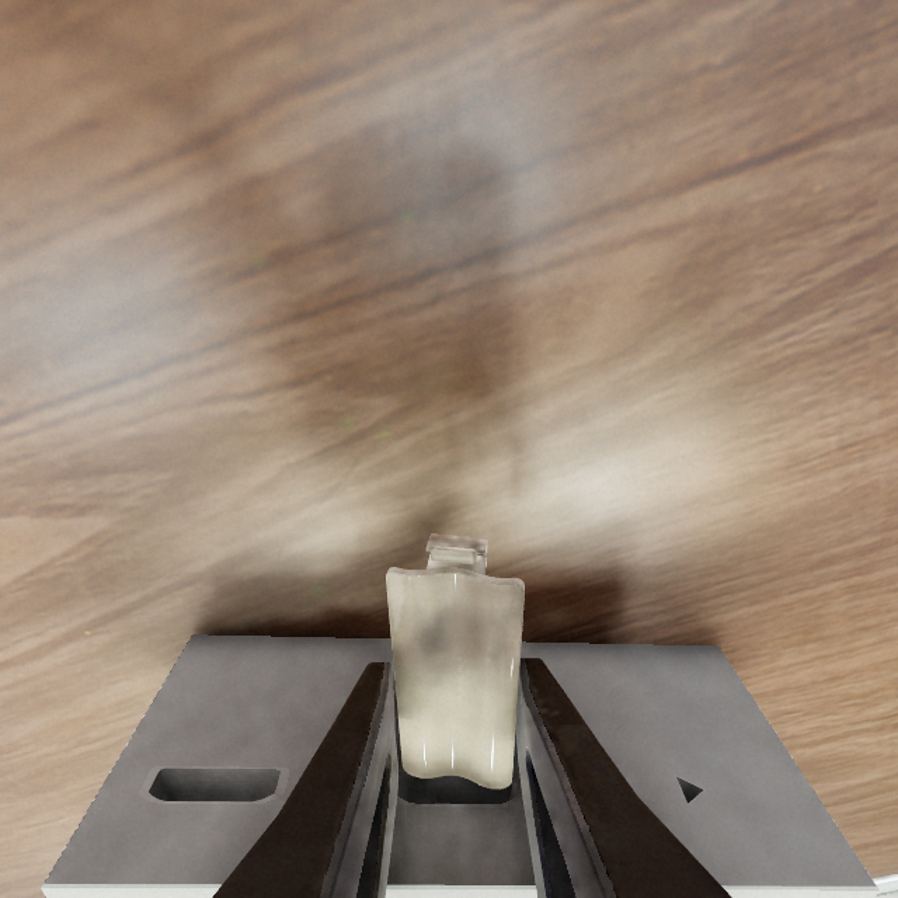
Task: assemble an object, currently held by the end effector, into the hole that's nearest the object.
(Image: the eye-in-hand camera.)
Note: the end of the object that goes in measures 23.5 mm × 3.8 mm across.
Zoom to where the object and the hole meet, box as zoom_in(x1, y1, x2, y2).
zoom_in(250, 410, 650, 810)
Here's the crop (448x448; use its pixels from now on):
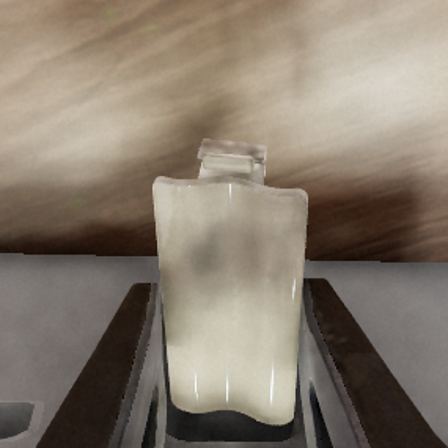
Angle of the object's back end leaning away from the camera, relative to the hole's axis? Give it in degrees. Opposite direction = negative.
-1
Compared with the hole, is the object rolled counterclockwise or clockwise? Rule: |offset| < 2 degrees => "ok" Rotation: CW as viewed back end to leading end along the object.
Clockwise
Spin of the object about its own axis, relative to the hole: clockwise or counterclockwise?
Clockwise
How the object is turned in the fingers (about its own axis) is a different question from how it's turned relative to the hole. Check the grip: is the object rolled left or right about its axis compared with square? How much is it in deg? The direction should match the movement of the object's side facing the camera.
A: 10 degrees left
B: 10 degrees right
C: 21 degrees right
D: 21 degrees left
A
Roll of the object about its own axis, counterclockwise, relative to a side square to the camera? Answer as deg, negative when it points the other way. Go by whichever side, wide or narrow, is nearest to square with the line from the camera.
-9
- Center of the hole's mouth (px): [231, 423]
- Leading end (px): [232, 414]
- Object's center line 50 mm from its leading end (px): [230, 215]
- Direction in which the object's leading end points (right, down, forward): [0.01, 0.90, 0.43]
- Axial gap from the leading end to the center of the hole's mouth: 0.0026 m
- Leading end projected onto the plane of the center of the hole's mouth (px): [231, 422]
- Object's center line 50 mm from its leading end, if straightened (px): [250, 215]
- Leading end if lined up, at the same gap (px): [232, 414]
